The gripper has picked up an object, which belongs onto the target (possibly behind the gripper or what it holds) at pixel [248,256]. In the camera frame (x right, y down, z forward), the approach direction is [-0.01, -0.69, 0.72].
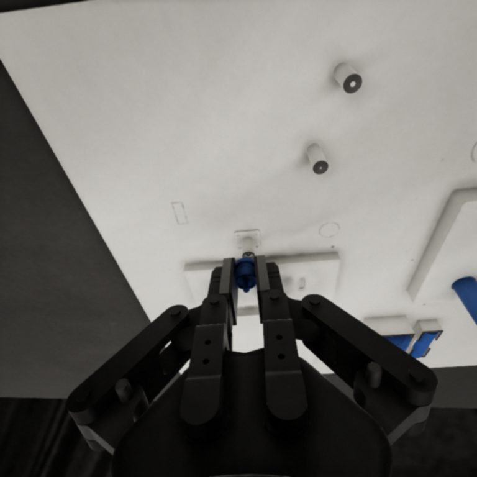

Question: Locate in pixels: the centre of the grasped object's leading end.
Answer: [245, 265]
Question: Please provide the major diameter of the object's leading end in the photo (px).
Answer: 22 px
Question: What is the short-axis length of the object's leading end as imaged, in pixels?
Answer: 17 px
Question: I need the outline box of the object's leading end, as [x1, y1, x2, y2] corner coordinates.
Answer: [234, 257, 256, 274]
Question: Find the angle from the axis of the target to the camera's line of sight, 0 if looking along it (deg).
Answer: 47°
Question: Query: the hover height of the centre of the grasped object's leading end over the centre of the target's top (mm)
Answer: 10.8 mm
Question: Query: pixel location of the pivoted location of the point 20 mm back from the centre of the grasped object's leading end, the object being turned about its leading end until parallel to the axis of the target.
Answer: [246, 291]
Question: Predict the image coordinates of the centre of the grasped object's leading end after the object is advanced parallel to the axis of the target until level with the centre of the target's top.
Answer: [245, 253]
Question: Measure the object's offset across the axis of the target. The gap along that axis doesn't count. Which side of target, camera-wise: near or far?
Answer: Near.
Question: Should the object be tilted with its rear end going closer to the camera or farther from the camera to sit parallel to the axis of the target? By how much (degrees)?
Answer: Farther, 9°
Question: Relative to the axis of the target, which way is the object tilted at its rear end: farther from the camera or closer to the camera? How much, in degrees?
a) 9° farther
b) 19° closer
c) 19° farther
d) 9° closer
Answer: d
